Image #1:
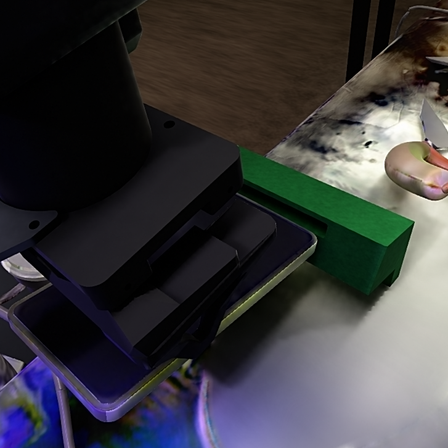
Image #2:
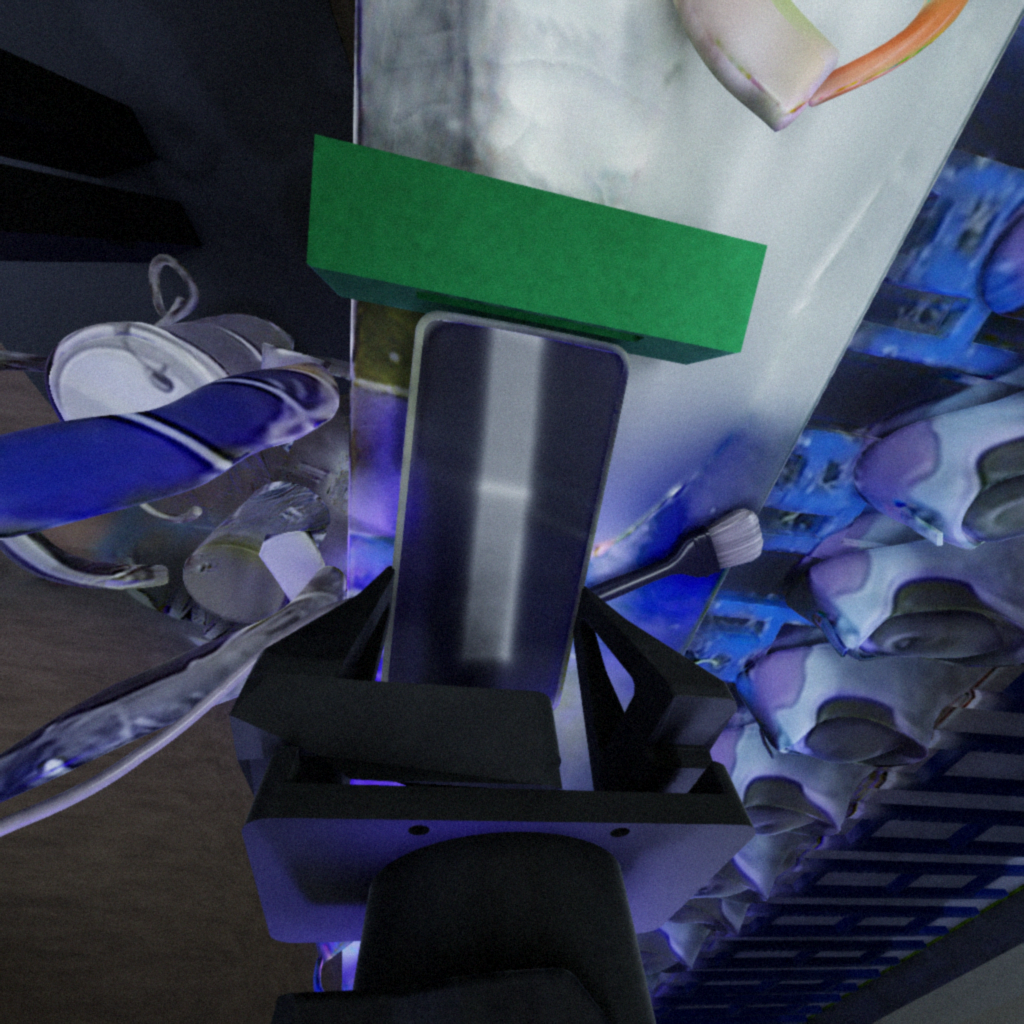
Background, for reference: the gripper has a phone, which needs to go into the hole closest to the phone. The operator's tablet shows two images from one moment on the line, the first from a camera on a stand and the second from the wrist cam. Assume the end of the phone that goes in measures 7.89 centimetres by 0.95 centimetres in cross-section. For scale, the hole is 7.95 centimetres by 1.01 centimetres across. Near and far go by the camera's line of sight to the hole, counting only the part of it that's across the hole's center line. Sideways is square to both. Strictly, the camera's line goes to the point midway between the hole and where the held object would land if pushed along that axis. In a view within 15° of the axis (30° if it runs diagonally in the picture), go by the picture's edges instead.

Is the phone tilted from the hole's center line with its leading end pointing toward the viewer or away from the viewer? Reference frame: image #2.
toward

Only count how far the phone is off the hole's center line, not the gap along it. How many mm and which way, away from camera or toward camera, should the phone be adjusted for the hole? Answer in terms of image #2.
6 mm toward the camera.

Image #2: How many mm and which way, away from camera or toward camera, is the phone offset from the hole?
6 mm away from the camera.
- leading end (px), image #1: (267, 213)
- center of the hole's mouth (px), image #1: (270, 204)
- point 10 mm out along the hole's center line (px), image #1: (260, 209)
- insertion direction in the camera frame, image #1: [0.72, -0.40, 0.57]
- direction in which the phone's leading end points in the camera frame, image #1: [0.71, -0.44, 0.54]
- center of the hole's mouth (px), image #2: (532, 318)
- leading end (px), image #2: (529, 327)
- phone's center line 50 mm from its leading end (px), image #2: (508, 464)
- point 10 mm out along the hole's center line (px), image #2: (527, 348)
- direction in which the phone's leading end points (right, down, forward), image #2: [0.16, -0.96, -0.24]
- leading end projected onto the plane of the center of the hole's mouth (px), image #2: (530, 322)
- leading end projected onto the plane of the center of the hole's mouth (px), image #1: (269, 212)

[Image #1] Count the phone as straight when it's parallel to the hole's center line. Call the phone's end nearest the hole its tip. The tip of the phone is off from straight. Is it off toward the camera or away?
toward
